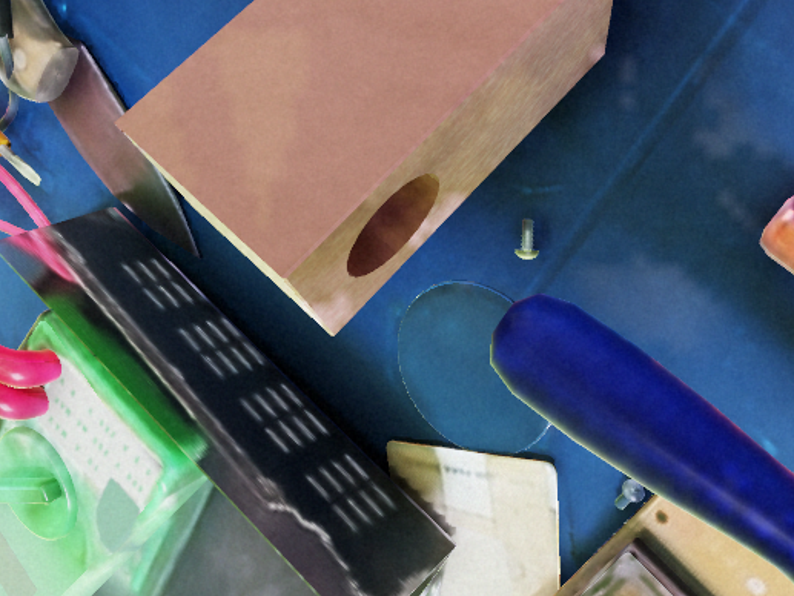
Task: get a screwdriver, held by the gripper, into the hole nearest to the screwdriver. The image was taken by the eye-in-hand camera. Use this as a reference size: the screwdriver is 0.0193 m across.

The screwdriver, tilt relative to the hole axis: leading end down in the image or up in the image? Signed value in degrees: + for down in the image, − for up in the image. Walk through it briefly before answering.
Leading end at x=503, y=318
50 mm back along its center line: x=746, y=493
If it were straight, that would be at x=738, y=520
The difference has a component of 26.8 px up in the image
At about 6.15 px/mm, that's 26.8 / 6.15 = 4.4 mm
Its back end leans asin(4.4 / 50) = 5° that way, so its leading end points down in the image
Final answer: +5

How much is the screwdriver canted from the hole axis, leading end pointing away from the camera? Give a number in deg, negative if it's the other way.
-8

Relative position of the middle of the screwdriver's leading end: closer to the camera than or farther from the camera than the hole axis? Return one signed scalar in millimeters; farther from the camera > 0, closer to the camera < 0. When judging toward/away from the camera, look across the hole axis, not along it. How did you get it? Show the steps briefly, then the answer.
Leading end at x=503, y=318, hole at x=394, y=225
Gap along the axis ≈ 26.4 mm
Pushed straight in, it lands at x=394, y=225
Its miss has a component of 0.1 px closer to the camera
Scale that way ≈ 1.81 px/mm
Offset = 0.1 / 1.81 = 0.1 mm
Final answer: -0.1
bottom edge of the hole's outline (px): x=350, y=276
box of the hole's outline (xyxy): [346, 173, 439, 277]
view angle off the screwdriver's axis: 87°
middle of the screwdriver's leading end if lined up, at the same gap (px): x=502, y=319
